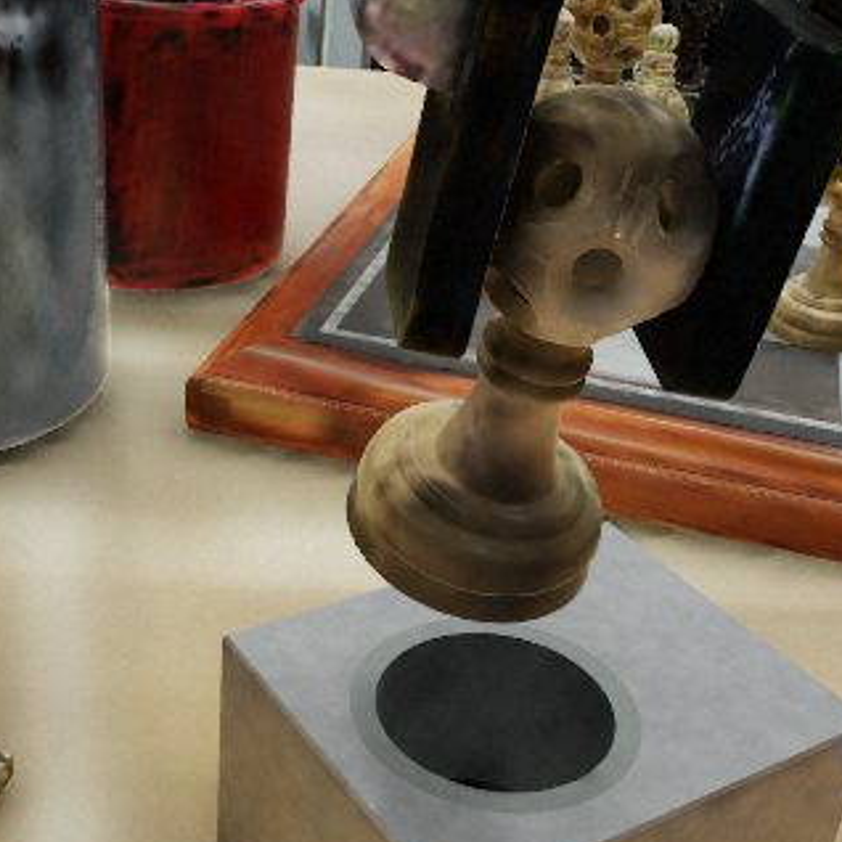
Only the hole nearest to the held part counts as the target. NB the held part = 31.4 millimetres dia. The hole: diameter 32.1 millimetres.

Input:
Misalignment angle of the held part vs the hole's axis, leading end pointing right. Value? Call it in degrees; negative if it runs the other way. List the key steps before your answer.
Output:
Leading end at (467, 531)
50 mm back along its center line: (601, 178)
If it were straight, that would be at (522, 133)
The difference has a component of 84.3 px right
At about 9.78 px/mm, that's 84.3 / 9.78 = 8.6 mm
Its top leans asin(8.6 / 50) = 10° that way, so its leading end points left
So: -10
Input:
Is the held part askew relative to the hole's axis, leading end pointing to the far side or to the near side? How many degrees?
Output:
9° to the far side
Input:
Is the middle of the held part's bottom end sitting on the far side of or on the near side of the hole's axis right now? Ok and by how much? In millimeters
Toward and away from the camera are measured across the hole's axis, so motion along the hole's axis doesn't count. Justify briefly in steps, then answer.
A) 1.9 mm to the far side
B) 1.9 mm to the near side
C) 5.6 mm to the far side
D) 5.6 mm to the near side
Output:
Leading end at (467, 531), hole at (495, 706)
Gap along the axis ≈ 25.5 mm
Pushed straight in, it lands at (446, 689)
Its miss has a component of 9.0 px to the far side
Scale that way ≈ 4.78 px/mm
Offset = 9.0 / 4.78 = 1.9 mm
So: A
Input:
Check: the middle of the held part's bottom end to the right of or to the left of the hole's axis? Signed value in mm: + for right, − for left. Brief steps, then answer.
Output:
Leading end at (467, 531), hole at (495, 706)
Gap along the axis ≈ 25.5 mm
Pushed straight in, it lands at (446, 689)
Its miss has a component of 51.2 px left
Scale that way ≈ 7.51 px/mm
Offset = 51.2 / 7.51 = 6.8 mm
So: -6.8
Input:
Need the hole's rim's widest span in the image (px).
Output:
243
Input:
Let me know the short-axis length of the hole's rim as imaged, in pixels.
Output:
155
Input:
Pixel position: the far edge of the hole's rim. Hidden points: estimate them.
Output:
(504, 634)
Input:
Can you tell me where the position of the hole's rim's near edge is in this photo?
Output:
(484, 790)
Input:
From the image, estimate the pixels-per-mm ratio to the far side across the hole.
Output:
4.8
